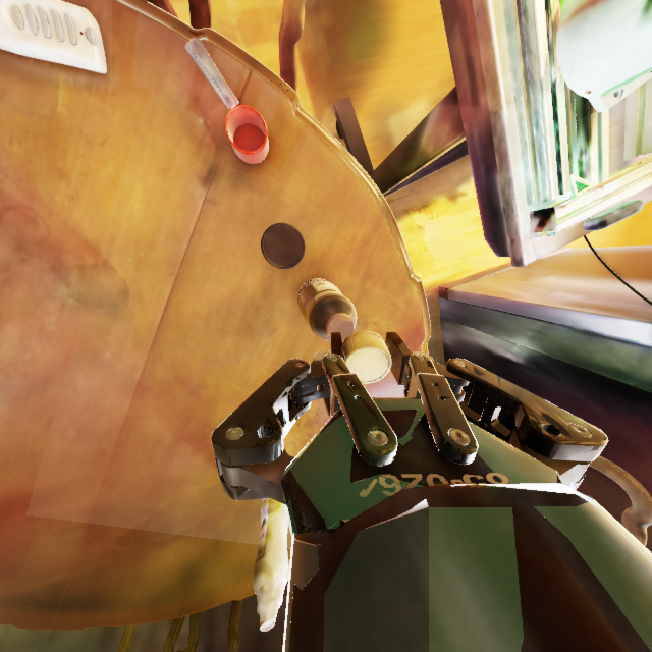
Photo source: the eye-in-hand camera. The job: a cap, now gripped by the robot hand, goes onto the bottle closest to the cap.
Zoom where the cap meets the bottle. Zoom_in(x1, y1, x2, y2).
zoom_in(310, 280, 420, 390)
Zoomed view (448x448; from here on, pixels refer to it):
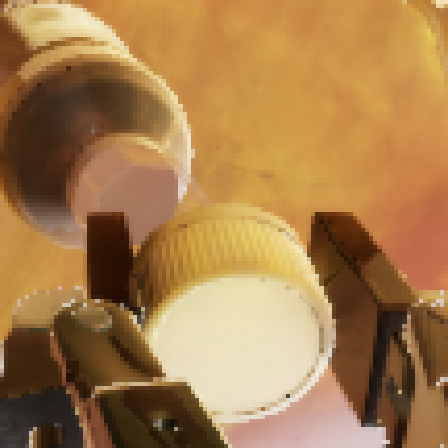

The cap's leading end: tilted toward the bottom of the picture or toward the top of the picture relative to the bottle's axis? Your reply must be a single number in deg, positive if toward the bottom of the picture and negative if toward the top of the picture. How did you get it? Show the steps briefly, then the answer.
Leading end at (217,283)
20 mm back along its center line: (237,353)
If it were straight, that would be at (258,330)
The difference has a component of 23.4 px toward the bottom of the picture
At about 5.67 px/mm, that's 23.4 / 5.67 = 4.1 mm
Its rear end leans asin(4.1 / 20) = 12° that way, so its leading end points toward the top of the picture
So: -12

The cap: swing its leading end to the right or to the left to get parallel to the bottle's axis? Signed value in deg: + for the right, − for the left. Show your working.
Leading end at (217,283)
20 mm back along its center line: (237,353)
If it were straight, that would be at (258,330)
The difference has a component of 18.4 px to the left
At about 5.93 px/mm, that's 18.4 / 5.93 = 3.1 mm
Its rear end leans asin(3.1 / 20) = 9° that way, so its leading end points to the right
So: -9

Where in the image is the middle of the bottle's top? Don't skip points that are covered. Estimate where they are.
(149,219)

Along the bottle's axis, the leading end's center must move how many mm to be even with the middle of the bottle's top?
35.2 mm

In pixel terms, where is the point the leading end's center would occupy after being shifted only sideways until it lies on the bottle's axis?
(199,279)

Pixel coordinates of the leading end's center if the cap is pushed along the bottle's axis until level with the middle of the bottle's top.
(164,222)
